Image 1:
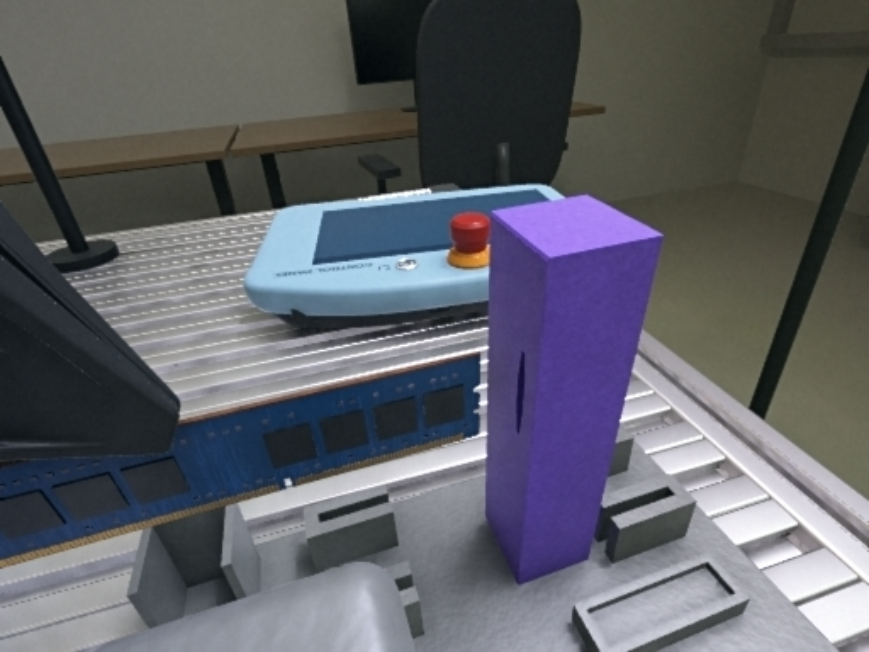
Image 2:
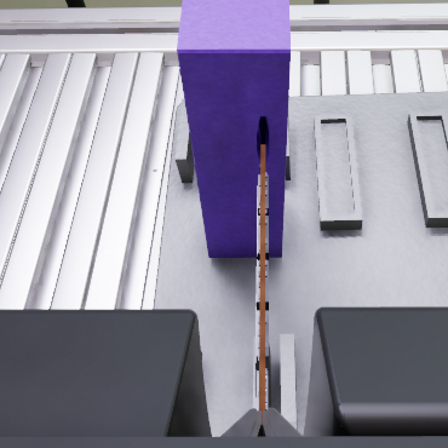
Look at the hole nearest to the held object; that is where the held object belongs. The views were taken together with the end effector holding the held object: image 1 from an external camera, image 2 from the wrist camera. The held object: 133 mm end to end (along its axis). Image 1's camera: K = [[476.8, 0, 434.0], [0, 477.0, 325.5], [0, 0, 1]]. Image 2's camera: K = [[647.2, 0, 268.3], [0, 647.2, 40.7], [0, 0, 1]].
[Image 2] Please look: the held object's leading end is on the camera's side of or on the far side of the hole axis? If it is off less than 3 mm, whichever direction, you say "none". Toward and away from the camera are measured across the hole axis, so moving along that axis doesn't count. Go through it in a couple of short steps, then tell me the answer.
Image 2: leading end at [263, 171], hole at [262, 143]
Image 1: leading end at [479, 395], hole at [520, 394]
Let g be the gap along the axis, d the offset away from image 2's camera, and s the offset to the right in image 2
s ≈ 0.2 mm
In image 2 it looks 8.6 mm out along the axis: 0.84 g + 0.55 d = 8.6
In image 1 it looks -2.6 mm across the axis (down is positive): 0.7 d + 0.72 s = -2.6
Solving: g = 12.8 mm, d = -3.9 mm
Final answer: Camera's side
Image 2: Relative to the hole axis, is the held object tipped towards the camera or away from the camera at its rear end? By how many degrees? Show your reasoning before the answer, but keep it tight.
If it were straight, the held object would be seen about 59° from end-on
It's seen about 59° from end-on
Its rear end leans 59 - 59 = 0°
Final answer: 0°
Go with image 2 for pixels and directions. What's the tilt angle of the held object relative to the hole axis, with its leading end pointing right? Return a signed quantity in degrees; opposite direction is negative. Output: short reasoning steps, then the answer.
Leading end at [263, 171]
50 mm back along its center line: [262, 336]
If it were straight, that would be at [263, 337]
The difference has a component of 0.3 px left
At about 3.79 px/mm, that's 0.3 / 3.79 = 0.1 mm
Its rear end leans asin(0.1 / 50) = 0° that way
Final answer: 0
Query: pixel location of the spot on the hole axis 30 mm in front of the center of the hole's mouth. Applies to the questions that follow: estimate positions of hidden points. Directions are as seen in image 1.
[421, 421]
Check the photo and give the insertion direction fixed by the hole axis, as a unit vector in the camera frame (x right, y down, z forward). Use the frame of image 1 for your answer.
[0.95, -0.21, 0.23]
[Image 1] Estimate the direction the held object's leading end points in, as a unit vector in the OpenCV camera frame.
[0.95, -0.20, 0.23]
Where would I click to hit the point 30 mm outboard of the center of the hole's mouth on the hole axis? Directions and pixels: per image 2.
[262, 227]
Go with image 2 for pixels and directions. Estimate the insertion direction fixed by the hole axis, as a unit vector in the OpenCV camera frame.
[0.00, -0.74, 0.67]
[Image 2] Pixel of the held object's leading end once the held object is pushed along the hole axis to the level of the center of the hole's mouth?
[263, 137]
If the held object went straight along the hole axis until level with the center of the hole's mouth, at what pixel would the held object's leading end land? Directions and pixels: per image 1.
[521, 384]
